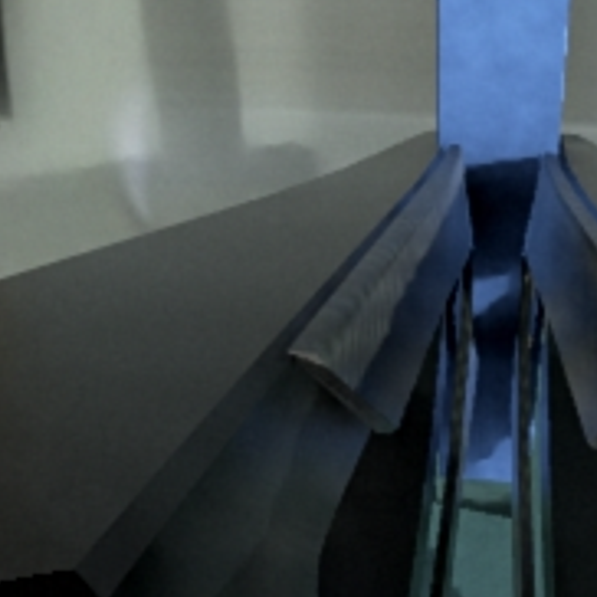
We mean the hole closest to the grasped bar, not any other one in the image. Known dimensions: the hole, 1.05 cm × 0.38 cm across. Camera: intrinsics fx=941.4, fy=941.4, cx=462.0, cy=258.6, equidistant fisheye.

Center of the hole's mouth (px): (478, 498)
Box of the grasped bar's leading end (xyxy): [439, 458, 528, 483]
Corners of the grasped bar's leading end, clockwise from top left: (441, 458), (528, 462), (528, 483), (439, 479)
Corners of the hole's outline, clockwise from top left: (437, 478), (527, 495), (520, 520), (429, 502)
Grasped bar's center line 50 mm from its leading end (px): (507, 15)
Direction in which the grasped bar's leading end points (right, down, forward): [-0.02, 0.82, 0.57]
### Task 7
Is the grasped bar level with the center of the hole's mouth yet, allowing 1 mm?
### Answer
No
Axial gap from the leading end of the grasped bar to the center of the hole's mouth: 7 mm
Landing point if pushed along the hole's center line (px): (481, 514)
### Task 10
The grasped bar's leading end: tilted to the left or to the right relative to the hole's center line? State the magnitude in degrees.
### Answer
Right, 1 deg
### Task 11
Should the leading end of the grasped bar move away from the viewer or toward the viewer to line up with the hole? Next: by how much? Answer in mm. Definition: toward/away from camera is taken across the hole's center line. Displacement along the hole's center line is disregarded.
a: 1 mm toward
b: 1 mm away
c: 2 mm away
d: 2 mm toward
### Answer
c
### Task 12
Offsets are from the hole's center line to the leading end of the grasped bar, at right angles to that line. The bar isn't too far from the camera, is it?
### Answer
No, it isn't.
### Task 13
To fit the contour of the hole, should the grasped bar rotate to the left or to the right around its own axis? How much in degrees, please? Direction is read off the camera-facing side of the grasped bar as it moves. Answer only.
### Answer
Left, 11 deg
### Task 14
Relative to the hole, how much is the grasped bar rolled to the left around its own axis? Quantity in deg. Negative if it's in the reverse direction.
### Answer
-11
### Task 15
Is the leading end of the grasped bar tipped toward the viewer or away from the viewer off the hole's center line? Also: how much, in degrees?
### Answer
Away, 1 deg
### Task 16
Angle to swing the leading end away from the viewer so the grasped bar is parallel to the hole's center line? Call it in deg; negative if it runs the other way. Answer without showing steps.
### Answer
-1
